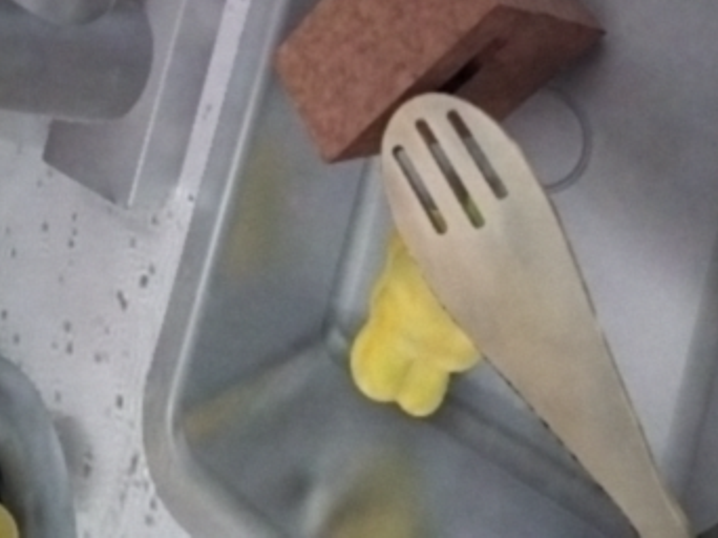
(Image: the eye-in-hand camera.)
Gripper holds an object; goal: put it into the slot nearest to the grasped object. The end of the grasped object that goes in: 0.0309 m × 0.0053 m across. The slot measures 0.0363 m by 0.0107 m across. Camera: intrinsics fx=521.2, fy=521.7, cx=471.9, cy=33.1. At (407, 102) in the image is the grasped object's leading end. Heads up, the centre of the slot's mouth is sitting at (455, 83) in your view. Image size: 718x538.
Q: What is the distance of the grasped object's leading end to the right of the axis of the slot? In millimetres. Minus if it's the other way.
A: -13

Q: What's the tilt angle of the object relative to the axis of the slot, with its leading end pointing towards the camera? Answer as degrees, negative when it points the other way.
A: 1

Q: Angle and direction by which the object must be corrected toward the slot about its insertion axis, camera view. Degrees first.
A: 20° counterclockwise

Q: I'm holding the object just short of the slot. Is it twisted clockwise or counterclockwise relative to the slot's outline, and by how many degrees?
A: Clockwise, 20 degrees.

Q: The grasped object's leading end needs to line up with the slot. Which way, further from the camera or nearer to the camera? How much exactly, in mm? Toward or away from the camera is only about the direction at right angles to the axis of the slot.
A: 14 mm further
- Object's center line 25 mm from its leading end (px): (463, 195)
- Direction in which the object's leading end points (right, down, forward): [-0.53, -0.77, 0.36]
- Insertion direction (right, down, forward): [-0.53, -0.76, 0.37]
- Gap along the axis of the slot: 2 mm
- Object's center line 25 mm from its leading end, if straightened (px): (463, 195)
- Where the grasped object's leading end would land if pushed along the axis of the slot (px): (403, 95)
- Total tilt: 1 degree
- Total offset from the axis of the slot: 19 mm
